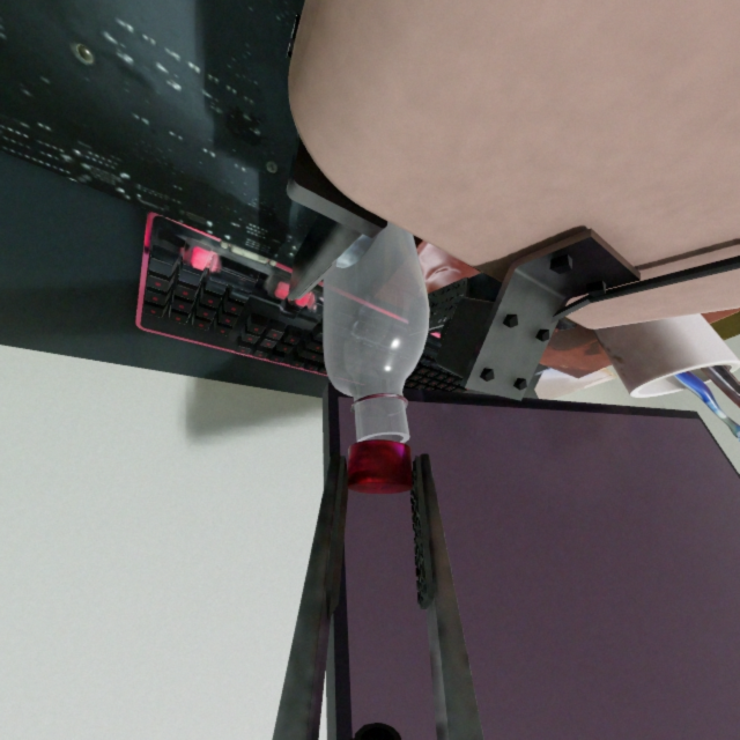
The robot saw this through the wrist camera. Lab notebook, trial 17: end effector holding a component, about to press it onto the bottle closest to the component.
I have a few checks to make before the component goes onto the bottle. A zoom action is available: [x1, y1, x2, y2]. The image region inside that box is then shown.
[320, 390, 440, 510]
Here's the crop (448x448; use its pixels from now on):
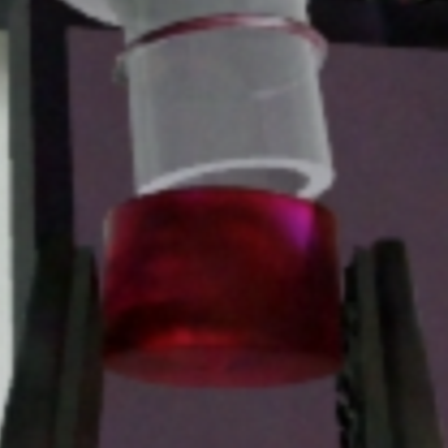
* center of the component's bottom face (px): (220, 223)
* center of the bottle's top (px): (235, 189)
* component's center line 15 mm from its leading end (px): (220, 345)
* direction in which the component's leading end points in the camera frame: [0.01, -0.85, 0.52]
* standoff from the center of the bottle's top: 3 mm
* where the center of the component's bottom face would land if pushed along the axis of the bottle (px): (218, 202)

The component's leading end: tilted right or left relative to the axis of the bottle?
right

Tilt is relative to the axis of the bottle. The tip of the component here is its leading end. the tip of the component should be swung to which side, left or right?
left

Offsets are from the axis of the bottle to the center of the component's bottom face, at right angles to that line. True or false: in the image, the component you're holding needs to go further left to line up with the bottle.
False

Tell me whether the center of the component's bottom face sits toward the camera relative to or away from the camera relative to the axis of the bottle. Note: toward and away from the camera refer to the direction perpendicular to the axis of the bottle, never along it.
away

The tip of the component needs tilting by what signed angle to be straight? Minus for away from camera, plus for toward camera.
+2.2°
